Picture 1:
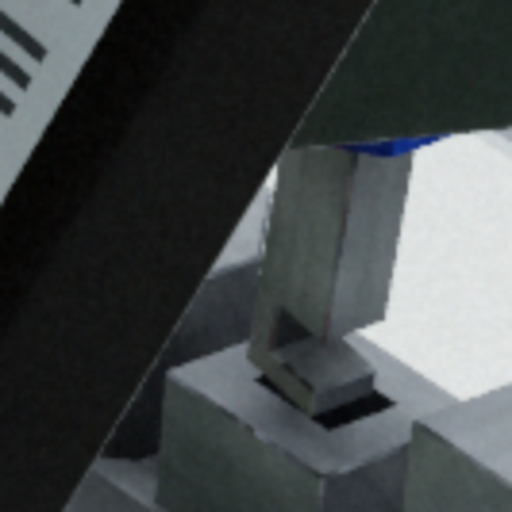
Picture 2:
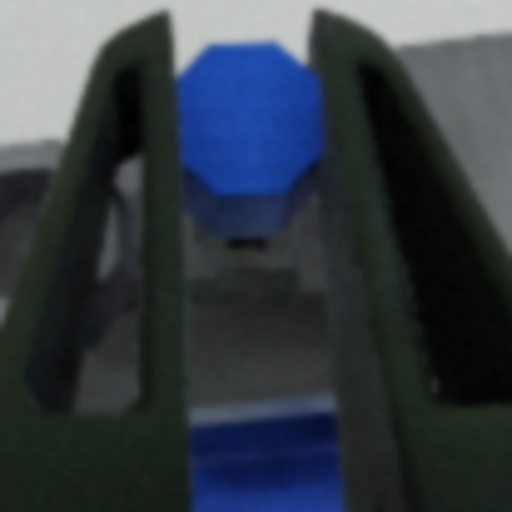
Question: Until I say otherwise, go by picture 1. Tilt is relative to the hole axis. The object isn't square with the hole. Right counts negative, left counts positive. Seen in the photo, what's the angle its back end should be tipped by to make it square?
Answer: 3°
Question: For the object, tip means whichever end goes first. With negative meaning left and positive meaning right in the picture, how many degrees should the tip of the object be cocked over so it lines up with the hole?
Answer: 3°
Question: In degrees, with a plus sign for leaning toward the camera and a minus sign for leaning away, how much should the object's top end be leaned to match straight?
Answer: -7°
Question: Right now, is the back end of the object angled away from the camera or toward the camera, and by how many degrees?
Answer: Toward the camera, 7 degrees
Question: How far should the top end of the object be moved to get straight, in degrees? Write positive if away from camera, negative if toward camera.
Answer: +7°
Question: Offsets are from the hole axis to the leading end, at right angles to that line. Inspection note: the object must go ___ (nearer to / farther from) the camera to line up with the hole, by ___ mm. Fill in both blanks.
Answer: Farther from, 3.2 mm
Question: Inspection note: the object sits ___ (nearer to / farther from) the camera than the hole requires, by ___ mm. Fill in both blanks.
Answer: Nearer to, 3.2 mm
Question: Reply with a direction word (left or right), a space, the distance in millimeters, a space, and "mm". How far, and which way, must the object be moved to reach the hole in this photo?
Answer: right 1.3 mm
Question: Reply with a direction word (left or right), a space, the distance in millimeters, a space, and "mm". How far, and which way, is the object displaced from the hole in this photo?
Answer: left 1.3 mm
